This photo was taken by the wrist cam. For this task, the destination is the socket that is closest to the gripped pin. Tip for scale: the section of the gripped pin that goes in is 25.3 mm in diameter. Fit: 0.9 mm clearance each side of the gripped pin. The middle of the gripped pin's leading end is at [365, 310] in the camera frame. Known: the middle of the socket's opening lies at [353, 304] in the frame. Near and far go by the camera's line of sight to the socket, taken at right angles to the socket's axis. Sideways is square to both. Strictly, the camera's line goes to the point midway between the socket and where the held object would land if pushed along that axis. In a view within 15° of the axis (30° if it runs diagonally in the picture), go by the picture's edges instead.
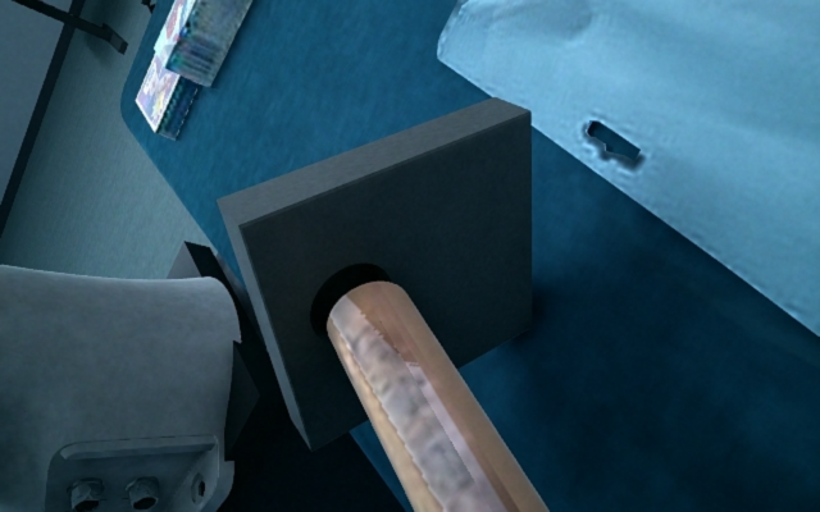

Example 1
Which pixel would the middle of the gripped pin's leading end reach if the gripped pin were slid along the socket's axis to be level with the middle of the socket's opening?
[359, 304]
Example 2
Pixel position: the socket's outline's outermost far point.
[375, 328]
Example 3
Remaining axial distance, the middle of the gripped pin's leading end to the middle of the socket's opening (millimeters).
3.5 mm
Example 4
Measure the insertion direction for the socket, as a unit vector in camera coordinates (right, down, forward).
[-0.53, -0.43, 0.73]
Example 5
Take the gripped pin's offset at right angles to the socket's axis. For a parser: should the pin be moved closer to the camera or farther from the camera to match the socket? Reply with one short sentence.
It should be moved closer to the camera.
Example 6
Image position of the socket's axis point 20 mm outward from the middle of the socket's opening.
[388, 341]
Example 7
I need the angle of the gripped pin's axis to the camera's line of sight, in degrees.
50.3°
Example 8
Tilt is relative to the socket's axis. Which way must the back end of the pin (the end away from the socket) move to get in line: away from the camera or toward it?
Toward it
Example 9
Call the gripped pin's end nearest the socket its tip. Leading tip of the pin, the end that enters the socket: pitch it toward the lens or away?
Away
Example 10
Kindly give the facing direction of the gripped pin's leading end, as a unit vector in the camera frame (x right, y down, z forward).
[-0.43, -0.61, 0.67]
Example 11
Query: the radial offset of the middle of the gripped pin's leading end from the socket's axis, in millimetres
2.4 mm
